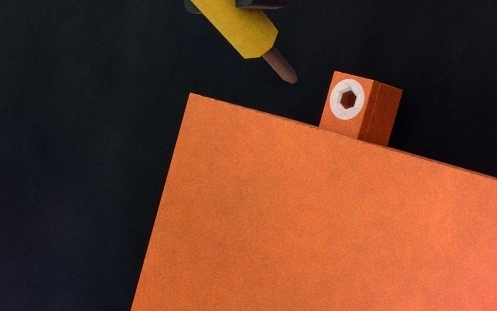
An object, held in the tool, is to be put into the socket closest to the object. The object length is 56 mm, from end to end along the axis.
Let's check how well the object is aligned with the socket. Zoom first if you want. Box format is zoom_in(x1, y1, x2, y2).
zoom_in(250, 0, 420, 170)
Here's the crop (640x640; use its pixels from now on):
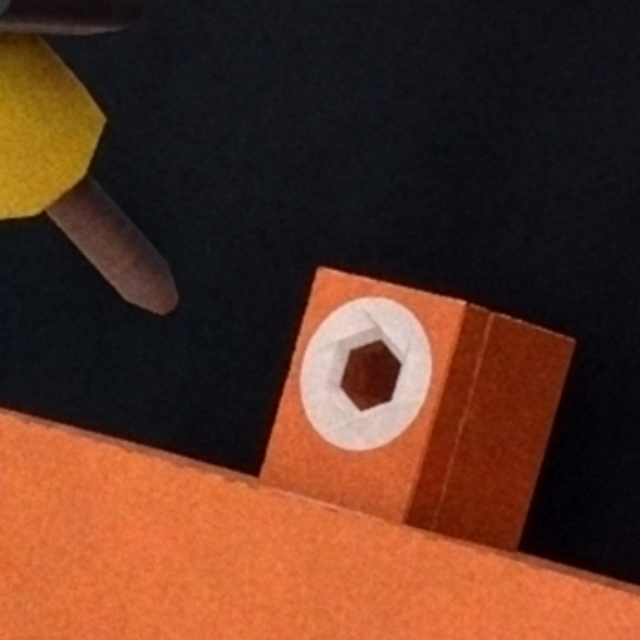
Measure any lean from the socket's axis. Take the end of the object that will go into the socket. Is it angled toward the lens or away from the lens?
Toward the lens
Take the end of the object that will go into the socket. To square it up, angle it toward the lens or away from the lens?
Away from the lens
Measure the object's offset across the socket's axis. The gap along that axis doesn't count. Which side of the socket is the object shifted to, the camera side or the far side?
The far side, 2 mm.
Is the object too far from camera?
Yes
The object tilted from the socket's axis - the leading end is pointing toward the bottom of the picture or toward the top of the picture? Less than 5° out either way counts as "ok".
down
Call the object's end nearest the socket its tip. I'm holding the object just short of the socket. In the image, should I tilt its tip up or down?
Up
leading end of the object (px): (168, 305)
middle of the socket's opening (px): (365, 373)
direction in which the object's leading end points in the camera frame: [0.54, 0.53, 0.65]
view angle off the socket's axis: 35°
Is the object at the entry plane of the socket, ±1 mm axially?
no
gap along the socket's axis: 31 mm
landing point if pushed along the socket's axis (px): (353, 362)
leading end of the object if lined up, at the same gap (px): (180, 316)
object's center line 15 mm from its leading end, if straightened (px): (68, 274)
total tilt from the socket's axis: 25°
